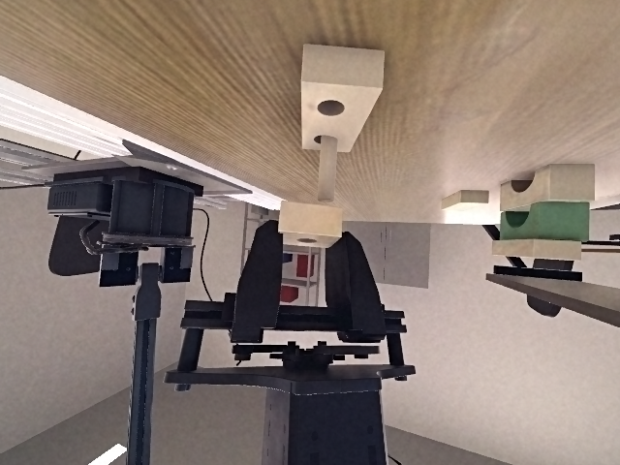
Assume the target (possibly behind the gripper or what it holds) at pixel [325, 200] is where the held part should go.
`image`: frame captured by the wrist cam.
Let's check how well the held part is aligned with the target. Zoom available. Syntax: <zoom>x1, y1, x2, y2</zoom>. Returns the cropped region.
<zoom>260, 170, 360, 270</zoom>
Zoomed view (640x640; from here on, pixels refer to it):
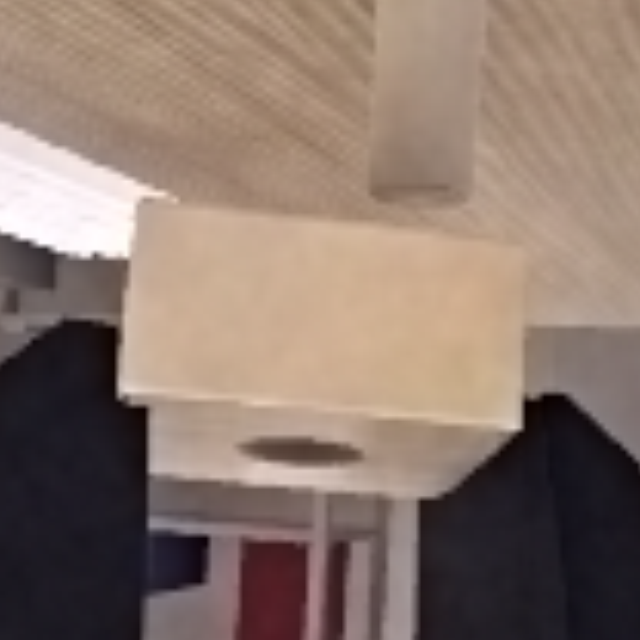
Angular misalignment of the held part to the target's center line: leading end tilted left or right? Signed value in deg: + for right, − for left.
0
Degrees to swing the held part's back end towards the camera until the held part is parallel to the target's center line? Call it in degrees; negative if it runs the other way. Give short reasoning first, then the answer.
If it were straight, the held part would be seen about 83° from end-on
It's seen about 71° from end-on
Its back end leans 83 - 71 = 12° closer to the camera, so its leading end points farther from the camera
=> -12
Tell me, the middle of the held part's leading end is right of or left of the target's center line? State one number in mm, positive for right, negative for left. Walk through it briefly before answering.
Leading end at (310, 278), target at (419, 199)
Gap along the axis ≈ 7.6 mm
Pushed straight on, it lands at (316, 188)
Its miss has a component of 103.7 px left
Scale that way ≈ 11.82 px/mm
Offset = 103.7 / 11.82 = 8.8 mm
=> -8.8
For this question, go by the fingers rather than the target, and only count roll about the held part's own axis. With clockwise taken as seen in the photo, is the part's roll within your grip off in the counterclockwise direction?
Yes
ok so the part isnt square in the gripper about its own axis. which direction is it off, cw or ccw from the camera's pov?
ccw
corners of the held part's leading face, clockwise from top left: (132, 192), (534, 237), (448, 344), (127, 311)
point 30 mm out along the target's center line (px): (398, 551)
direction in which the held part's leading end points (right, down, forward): [0.06, -0.97, 0.25]
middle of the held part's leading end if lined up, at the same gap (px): (414, 287)
